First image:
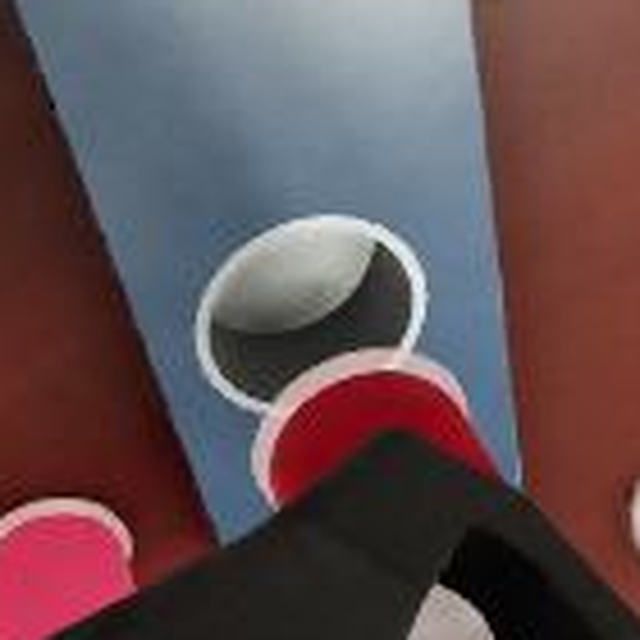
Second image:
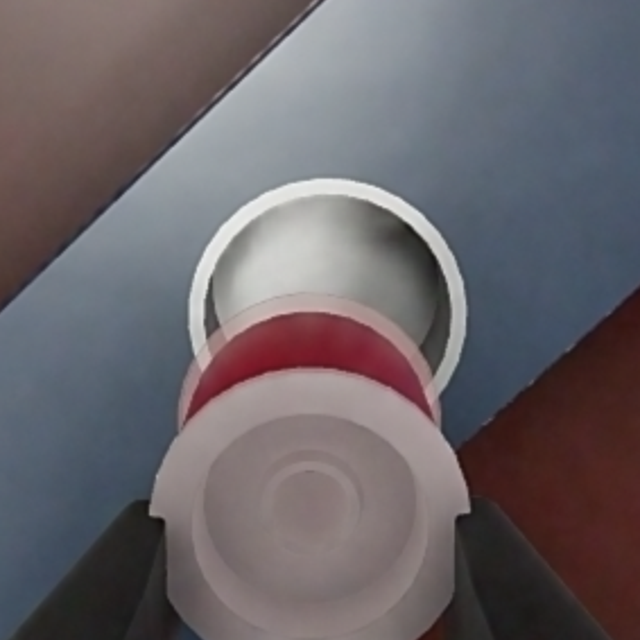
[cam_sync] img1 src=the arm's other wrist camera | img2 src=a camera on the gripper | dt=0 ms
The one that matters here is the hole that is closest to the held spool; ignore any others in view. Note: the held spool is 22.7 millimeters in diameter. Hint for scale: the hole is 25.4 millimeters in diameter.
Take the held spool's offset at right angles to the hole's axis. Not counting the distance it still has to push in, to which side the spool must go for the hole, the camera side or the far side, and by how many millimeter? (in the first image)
To the far side, 3.9 mm.
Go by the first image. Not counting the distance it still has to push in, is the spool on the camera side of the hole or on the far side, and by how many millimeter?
On the camera side, 3.9 mm.
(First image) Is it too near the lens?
Yes
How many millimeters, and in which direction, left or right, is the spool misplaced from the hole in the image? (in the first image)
0.6 mm, left
